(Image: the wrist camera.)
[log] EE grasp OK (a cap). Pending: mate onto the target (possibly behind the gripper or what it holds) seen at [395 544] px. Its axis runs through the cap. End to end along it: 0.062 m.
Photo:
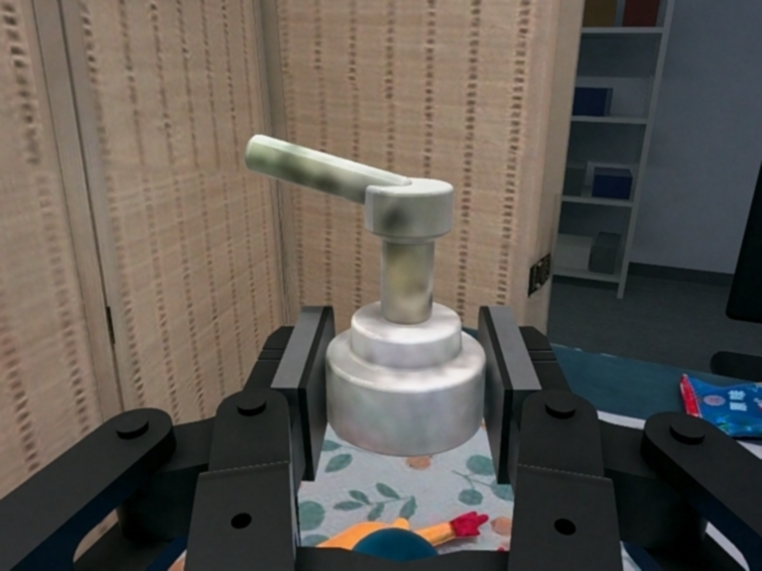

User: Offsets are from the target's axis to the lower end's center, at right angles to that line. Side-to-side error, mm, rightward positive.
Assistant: 1 mm

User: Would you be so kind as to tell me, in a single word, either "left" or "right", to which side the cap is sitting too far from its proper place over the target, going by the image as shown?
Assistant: right

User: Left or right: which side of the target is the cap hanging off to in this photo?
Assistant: right

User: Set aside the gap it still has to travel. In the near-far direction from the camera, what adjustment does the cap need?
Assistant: Move it farther from the camera.

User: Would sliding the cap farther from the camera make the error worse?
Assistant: No

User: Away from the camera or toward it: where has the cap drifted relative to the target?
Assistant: Toward it
